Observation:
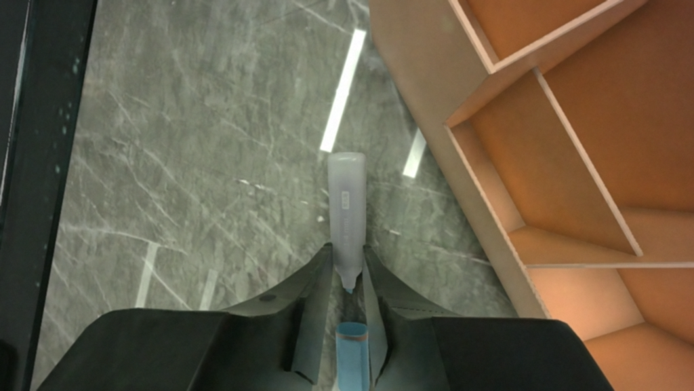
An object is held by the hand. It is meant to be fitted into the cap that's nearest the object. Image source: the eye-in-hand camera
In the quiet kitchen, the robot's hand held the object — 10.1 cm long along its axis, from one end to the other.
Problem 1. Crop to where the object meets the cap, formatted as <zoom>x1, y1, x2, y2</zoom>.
<zoom>280, 220, 410, 350</zoom>
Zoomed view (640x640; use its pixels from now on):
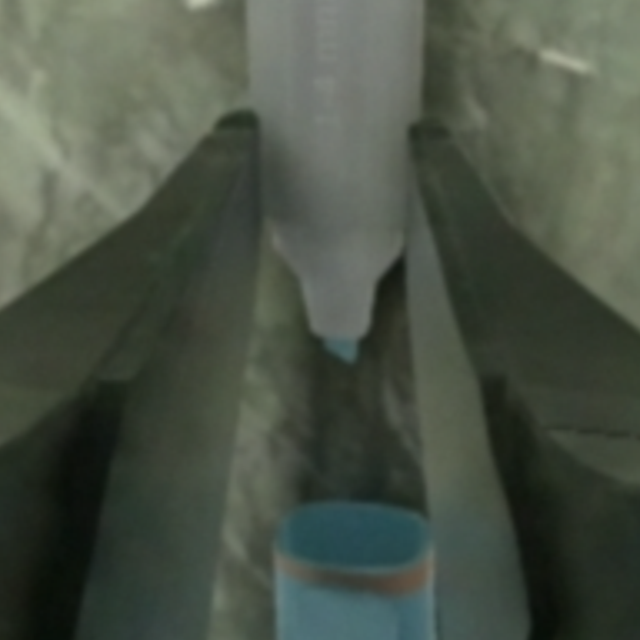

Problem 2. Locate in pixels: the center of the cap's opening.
(353, 535)

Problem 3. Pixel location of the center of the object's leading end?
(346, 357)

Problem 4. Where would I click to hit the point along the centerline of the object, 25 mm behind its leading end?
(344, 215)

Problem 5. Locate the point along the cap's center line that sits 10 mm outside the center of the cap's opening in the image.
(351, 469)

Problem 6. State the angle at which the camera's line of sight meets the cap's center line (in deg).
56°

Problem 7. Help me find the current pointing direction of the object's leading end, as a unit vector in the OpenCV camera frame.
[0.02, 0.95, 0.31]

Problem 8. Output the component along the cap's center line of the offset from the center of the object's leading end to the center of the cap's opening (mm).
25.7 mm

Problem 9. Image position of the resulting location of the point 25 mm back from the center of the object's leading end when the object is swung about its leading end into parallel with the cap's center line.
(340, 192)

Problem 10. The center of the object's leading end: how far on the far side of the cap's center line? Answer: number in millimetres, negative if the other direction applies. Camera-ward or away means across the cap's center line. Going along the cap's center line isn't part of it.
2.3

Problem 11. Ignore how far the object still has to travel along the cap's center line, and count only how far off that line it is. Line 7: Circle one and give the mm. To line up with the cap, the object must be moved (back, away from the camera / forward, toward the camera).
Forward, toward the camera, 2.3 mm

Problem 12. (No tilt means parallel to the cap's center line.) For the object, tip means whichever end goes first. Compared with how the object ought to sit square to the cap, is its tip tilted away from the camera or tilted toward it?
Away from the camera

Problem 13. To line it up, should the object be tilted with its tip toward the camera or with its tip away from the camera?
Tilt it 16° with its tip toward the camera.

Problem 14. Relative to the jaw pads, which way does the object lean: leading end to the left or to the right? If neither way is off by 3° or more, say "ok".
ok
